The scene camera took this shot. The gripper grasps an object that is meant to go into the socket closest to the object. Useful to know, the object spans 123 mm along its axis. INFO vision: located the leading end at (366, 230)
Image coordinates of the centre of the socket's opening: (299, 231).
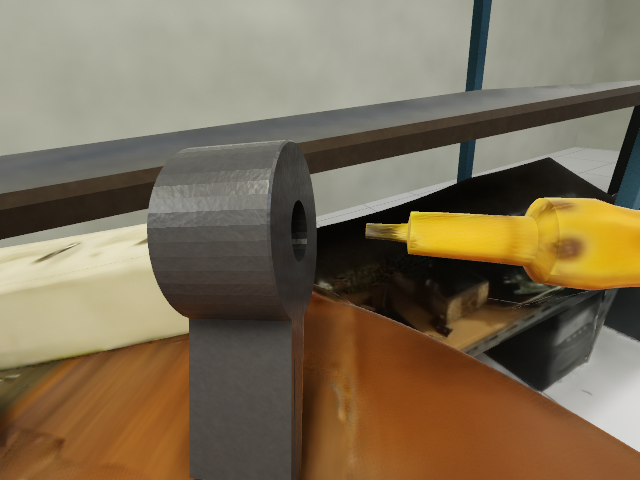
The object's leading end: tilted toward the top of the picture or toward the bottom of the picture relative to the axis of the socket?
Up
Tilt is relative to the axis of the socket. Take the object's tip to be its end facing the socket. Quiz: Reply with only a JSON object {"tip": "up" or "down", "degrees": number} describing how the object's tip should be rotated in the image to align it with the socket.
{"tip": "down", "degrees": 5}
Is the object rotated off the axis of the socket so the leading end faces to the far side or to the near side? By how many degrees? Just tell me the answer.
Far side, 3°
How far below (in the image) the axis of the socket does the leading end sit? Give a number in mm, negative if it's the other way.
+0.2
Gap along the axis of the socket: 18.4 mm
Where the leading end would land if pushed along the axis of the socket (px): (299, 232)
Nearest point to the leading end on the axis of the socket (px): (366, 230)
